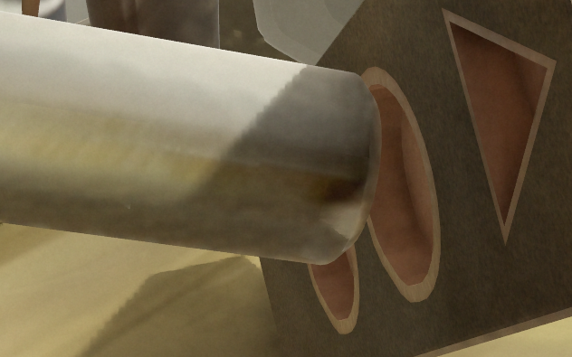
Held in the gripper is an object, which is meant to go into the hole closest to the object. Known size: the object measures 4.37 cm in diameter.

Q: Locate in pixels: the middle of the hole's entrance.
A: (393, 186)
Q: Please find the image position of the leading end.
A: (354, 171)
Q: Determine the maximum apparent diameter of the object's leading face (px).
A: 170 px
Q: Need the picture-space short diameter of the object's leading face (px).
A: 50 px
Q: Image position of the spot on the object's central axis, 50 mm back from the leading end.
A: (137, 138)
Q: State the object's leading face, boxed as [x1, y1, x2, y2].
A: [327, 86, 383, 255]
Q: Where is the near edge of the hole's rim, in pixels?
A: (427, 180)
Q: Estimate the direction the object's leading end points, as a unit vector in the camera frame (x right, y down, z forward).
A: [0.95, 0.14, 0.28]
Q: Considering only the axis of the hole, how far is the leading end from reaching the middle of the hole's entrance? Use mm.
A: 9.9 mm
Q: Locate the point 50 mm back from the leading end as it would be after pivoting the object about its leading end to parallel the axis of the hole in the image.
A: (140, 215)
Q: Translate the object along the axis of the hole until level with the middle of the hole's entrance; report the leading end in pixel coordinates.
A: (394, 163)
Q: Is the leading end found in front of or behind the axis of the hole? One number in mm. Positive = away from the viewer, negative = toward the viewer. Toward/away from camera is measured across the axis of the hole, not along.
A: -4.7
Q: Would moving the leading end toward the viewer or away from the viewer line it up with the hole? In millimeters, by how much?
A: Away, 4.7 mm
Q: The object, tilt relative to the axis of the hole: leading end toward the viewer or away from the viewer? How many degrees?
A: Away, 1.5 degrees
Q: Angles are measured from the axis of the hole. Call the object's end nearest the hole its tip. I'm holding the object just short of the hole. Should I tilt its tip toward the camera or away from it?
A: Toward the camera.
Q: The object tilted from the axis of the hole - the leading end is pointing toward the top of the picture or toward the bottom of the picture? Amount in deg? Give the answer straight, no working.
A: Down, 19.4 degrees
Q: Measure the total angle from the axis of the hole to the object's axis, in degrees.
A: 19.5 degrees
